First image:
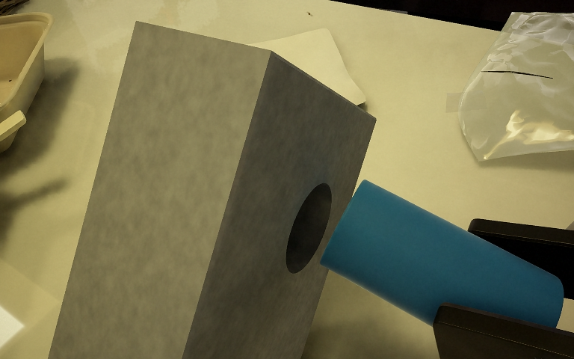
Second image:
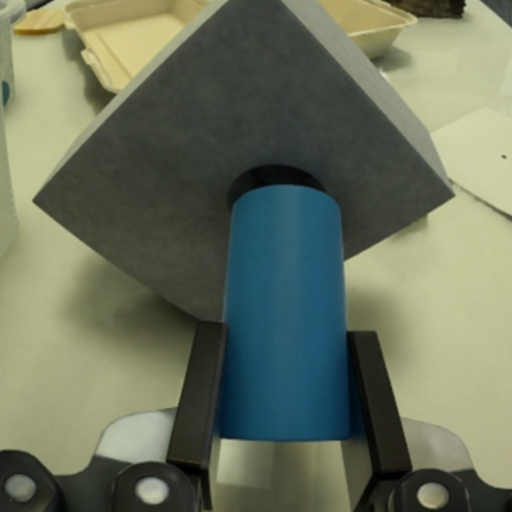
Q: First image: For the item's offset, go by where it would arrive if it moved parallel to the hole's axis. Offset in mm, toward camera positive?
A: 3.3 mm
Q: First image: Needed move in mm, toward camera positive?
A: -3.3 mm
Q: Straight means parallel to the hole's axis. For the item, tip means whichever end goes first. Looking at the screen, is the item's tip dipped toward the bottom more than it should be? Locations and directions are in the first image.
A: No
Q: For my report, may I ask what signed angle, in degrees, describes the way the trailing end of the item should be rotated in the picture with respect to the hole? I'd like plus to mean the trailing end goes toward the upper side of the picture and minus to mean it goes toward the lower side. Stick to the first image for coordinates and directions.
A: +7°
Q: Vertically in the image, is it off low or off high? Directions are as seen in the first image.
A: High
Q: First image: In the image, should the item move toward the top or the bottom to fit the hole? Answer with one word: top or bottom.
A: bottom
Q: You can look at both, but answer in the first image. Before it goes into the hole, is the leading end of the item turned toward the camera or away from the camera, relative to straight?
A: toward
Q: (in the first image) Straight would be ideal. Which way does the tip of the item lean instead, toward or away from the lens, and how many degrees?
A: Toward the lens, 14°
